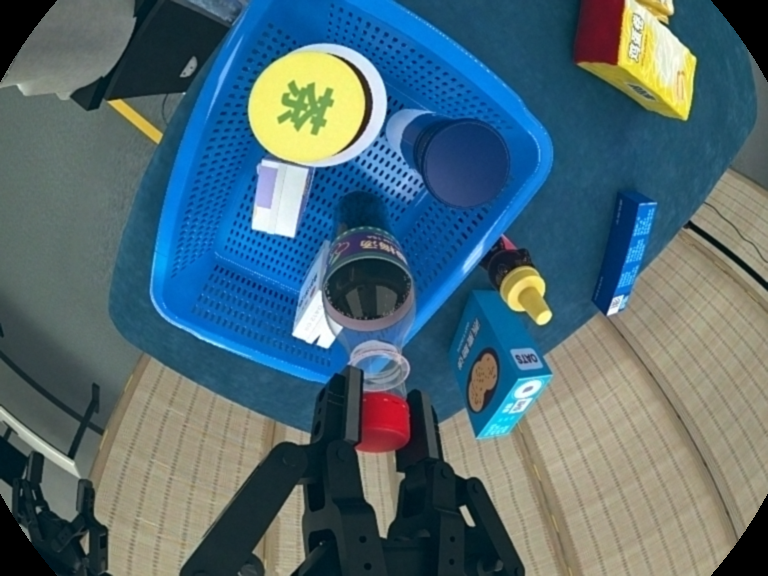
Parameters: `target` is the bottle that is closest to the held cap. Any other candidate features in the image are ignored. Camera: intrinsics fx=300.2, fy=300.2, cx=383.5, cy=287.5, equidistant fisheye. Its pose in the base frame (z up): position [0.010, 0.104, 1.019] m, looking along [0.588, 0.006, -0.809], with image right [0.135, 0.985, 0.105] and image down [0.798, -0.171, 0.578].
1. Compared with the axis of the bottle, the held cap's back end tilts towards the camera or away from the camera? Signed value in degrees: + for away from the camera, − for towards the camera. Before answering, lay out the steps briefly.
Leading end at [375, 409]
10 mm back along its center line: [375, 428]
If it were straight, that would be at [377, 428]
The difference has a component of 0.1 px away from the camera
At about 1.0 px/mm, that's 0.1 / 1.0 = 0.1 mm
Its back end leans asin(0.1 / 10) = 1° that way, so its leading end points towards the camera
Answer: 1
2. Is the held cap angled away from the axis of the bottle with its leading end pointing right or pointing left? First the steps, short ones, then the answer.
Leading end at [375, 409]
10 mm back along its center line: [375, 428]
If it were straight, that would be at [377, 428]
The difference has a component of 2.1 px left
At about 2.23 px/mm, that's 2.1 / 2.23 = 0.9 mm
Its back end leans asin(0.9 / 10) = 5° that way, so its leading end points right
Answer: Right
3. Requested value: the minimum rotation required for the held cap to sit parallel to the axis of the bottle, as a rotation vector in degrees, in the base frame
[-5, 0, 0]
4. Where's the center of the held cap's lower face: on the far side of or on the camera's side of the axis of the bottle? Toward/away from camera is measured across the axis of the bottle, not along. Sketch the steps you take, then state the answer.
Leading end at [375, 409], bottle at [380, 399]
Gap along the axis ≈ 3.5 mm
Pushed straight on, it lands at [375, 403]
Its miss has a component of 3.2 px away from the camera
Scale that way ≈ 1.12 px/mm
Offset = 3.2 / 1.12 = 2.9 mm
Answer: Far side
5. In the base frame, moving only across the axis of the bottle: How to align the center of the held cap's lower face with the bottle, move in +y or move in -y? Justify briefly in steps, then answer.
Move right ≈ 2.7 mm, along [0.09, 1.00, 0.00]
Move away from the camera ≈ -2.9 mm, along [1.00, -0.09, 0.00]
y: 2.7 × 1.0 + -2.9 × -0.09 = 3.0 mm
Answer: +y
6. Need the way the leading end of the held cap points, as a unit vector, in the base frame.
[0.00, 0.09, -1.00]
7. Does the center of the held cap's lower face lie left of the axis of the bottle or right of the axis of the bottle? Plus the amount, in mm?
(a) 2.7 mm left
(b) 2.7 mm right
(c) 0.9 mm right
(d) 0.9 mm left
a
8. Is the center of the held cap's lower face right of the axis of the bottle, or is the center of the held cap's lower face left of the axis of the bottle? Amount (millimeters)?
Left, 2.7 mm
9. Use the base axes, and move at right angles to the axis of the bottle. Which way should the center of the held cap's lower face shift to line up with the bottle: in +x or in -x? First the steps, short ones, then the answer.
Move right ≈ 2.7 mm, along [0.09, 1.00, 0.00]
Move away from the camera ≈ -2.9 mm, along [1.00, -0.09, 0.00]
x: 2.7 × 0.09 + -2.9 × 1.0 = -2.7 mm
Answer: -x
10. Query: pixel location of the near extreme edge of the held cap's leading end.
[373, 392]
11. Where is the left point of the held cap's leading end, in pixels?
[343, 410]
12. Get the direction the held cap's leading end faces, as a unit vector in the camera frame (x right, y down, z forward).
[-0.01, -0.59, 0.81]
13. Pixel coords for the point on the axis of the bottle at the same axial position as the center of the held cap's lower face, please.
[381, 406]
